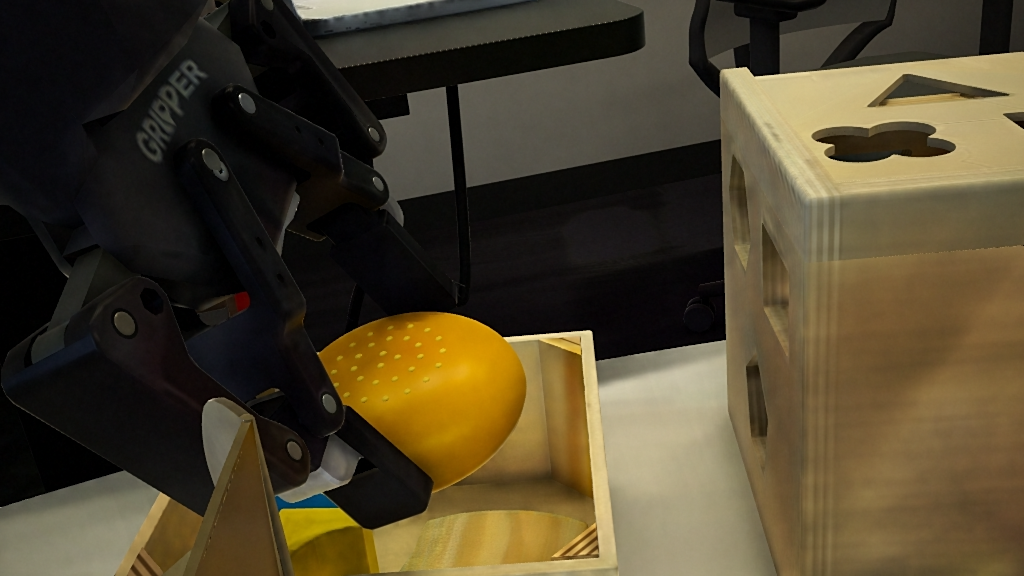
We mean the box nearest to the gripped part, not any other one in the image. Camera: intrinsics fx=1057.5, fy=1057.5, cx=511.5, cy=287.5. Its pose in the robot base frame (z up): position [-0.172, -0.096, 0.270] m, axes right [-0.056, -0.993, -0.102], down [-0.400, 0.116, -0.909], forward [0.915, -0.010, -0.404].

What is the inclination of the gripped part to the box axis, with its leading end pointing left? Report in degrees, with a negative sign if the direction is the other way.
-8

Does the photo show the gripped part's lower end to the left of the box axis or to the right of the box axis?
Right

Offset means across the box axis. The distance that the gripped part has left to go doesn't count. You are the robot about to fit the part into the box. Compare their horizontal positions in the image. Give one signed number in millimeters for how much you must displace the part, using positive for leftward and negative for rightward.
+7.1 mm

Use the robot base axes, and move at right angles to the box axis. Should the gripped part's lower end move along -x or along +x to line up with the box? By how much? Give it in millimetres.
+x, 13.1 mm

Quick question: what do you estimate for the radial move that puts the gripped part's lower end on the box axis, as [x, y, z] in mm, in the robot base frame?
[13.1, 8.8, 0.0]

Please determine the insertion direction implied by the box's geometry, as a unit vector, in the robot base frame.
[0.00, 0.00, -1.00]

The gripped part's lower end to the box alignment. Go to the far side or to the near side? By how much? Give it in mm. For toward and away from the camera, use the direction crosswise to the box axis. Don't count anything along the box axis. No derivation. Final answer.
Far side, 14.1 mm

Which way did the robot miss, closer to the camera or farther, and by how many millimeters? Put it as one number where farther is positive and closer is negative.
-14.1 mm

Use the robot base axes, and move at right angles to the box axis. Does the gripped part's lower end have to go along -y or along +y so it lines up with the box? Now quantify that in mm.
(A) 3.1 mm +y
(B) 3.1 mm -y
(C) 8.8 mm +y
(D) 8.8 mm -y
C

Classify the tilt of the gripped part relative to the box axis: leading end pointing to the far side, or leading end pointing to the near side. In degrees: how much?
Far side, 10°

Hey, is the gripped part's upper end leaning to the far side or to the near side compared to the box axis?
Near side
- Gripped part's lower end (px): [407, 415]
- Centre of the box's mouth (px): [387, 442]
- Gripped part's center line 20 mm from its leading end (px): [388, 362]
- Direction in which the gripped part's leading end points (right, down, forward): [0.20, 0.80, 0.57]
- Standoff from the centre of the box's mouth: 16.2 mm
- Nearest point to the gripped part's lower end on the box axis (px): [379, 396]
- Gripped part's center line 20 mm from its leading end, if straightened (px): [397, 354]
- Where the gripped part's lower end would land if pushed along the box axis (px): [415, 462]
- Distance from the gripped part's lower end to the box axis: 15.8 mm
